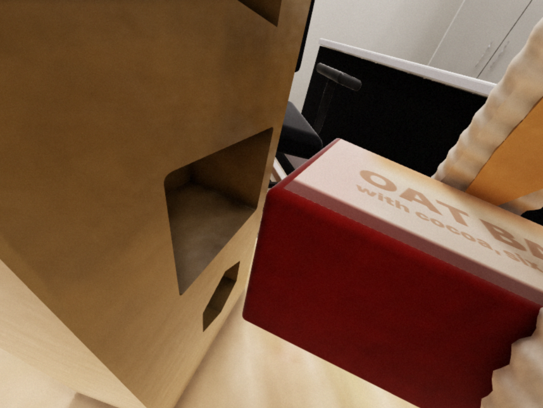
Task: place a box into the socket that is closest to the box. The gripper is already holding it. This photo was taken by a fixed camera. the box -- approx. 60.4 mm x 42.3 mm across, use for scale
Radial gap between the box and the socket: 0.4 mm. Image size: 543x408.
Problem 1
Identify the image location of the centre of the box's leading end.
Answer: (295, 213)

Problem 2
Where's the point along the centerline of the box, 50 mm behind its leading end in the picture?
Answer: (434, 278)

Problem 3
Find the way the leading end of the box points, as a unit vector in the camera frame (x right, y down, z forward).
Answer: [-0.90, -0.42, 0.06]

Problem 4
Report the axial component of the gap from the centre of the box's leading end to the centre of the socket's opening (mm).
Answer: 23.7 mm

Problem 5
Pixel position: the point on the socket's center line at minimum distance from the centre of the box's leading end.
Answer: (291, 225)

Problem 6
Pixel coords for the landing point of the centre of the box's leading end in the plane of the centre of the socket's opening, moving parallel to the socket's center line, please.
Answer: (229, 185)

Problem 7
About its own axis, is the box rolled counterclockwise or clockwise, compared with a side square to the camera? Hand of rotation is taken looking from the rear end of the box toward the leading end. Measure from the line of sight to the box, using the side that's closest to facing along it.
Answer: counterclockwise

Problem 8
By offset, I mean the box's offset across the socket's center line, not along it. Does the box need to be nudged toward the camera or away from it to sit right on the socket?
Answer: Away from it

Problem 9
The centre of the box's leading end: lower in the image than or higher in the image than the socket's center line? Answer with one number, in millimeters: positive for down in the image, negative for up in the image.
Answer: -4.3

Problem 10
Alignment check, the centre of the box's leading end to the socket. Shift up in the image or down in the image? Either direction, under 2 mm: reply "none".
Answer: down

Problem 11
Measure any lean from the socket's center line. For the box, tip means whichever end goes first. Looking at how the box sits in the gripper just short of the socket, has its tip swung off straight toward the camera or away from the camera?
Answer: Its tip has swung 5.6° away from the camera.

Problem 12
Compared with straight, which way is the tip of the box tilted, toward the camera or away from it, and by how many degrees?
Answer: Away from the camera, 5.6°
